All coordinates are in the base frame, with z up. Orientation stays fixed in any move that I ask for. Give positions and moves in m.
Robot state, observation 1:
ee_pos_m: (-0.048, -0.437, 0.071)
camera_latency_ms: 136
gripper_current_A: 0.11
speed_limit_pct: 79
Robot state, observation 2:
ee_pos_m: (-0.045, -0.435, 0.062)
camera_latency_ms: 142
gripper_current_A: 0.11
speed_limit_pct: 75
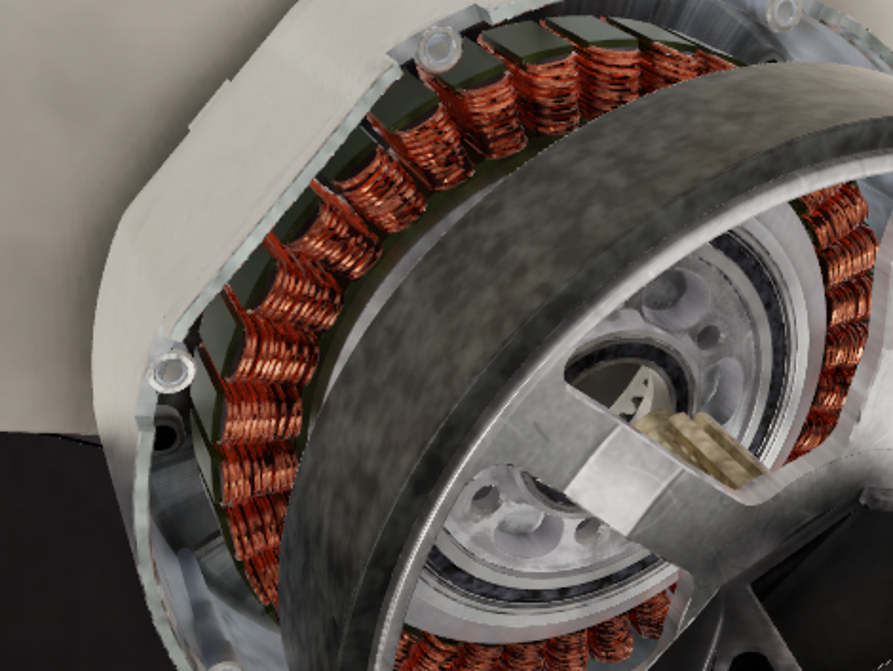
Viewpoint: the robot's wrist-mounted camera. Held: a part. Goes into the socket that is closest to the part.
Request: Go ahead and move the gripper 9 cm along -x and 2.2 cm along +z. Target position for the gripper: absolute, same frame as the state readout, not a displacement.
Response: (-0.135, -0.435, 0.084)
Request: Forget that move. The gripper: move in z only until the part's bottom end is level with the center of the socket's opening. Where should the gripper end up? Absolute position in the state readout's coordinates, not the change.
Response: (-0.045, -0.435, 0.060)
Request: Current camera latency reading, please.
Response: 142 ms
